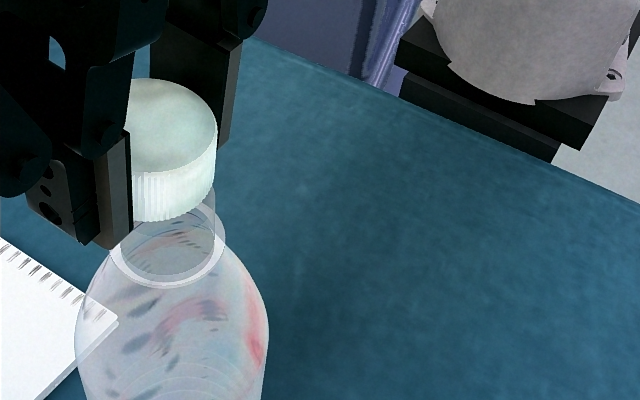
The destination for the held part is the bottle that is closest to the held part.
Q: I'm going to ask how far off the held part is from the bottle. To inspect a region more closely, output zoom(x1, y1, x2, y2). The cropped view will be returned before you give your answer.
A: zoom(20, 90, 320, 390)
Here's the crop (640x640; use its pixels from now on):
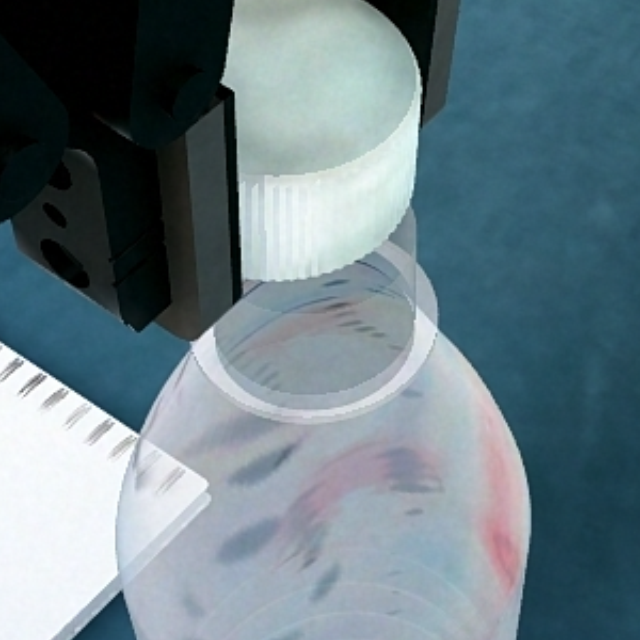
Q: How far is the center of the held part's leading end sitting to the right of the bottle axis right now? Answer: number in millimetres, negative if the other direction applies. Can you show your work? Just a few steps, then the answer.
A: Lower end at [275, 173], bottle at [314, 313]
Gap along the axis ≈ 24.0 mm
Pushed straight on, it lands at [286, 297]
Its miss has a component of 27.0 px to the left
Scale that way ≈ 7.82 px/mm
Offset = 27.0 / 7.82 = 3.5 mm
=> -3.5
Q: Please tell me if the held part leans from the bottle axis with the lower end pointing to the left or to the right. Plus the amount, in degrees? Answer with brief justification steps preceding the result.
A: Lower end at [275, 173]
10 mm back along its center line: [275, 115]
If it were straight, that would be at [270, 113]
The difference has a component of 4.8 px to the right
At about 9.02 px/mm, that's 4.8 / 9.02 = 0.5 mm
Its top leans asin(0.5 / 10) = 3° that way, so its lower end points to the left
=> 3° left
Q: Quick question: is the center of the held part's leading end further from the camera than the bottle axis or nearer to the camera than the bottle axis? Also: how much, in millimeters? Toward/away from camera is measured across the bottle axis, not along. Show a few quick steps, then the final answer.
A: Lower end at [275, 173], bottle at [314, 313]
Gap along the axis ≈ 24.0 mm
Pushed straight on, it lands at [286, 297]
Its miss has a component of 17.4 px further from the camera
Scale that way ≈ 5.98 px/mm
Offset = 17.4 / 5.98 = 2.9 mm
=> 2.9 mm further
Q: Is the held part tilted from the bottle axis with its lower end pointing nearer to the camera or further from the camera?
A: further
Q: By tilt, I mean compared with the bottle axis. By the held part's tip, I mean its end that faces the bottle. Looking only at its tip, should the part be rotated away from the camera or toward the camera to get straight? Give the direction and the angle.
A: Toward the camera, 3°
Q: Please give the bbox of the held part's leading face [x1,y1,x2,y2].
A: [130, 74, 413, 282]
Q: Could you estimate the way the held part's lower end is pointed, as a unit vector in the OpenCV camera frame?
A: [-0.19, 0.62, 0.76]
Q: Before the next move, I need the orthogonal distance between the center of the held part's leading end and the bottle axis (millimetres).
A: 4.5
